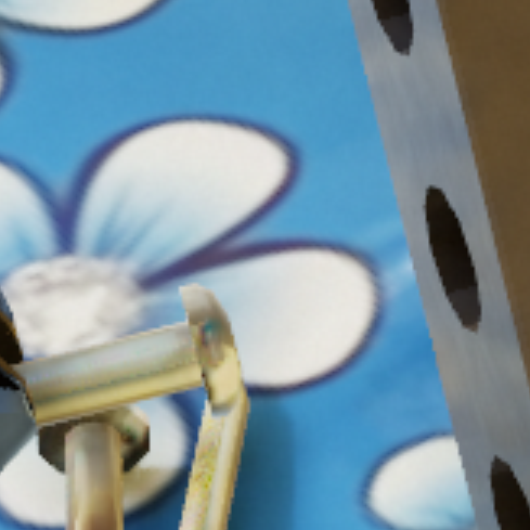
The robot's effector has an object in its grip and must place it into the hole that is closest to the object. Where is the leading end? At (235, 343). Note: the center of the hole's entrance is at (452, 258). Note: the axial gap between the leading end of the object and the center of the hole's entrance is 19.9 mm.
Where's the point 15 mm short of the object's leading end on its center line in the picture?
(63, 386)
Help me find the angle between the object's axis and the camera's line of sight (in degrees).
89 degrees
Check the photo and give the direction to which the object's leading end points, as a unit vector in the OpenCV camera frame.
[0.97, -0.25, 0.00]
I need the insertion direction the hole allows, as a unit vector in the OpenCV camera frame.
[0.94, -0.28, 0.17]
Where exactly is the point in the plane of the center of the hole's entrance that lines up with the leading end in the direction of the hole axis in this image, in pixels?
(454, 277)
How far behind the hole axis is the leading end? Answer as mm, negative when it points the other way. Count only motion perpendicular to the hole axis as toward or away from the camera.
1.3
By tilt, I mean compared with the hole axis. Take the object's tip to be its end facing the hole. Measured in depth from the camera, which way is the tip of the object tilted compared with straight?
Toward the camera
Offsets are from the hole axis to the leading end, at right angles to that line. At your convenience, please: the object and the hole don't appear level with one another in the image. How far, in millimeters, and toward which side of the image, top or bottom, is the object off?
Toward the bottom, 1.6 mm
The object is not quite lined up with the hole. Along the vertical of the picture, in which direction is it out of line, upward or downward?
Downward
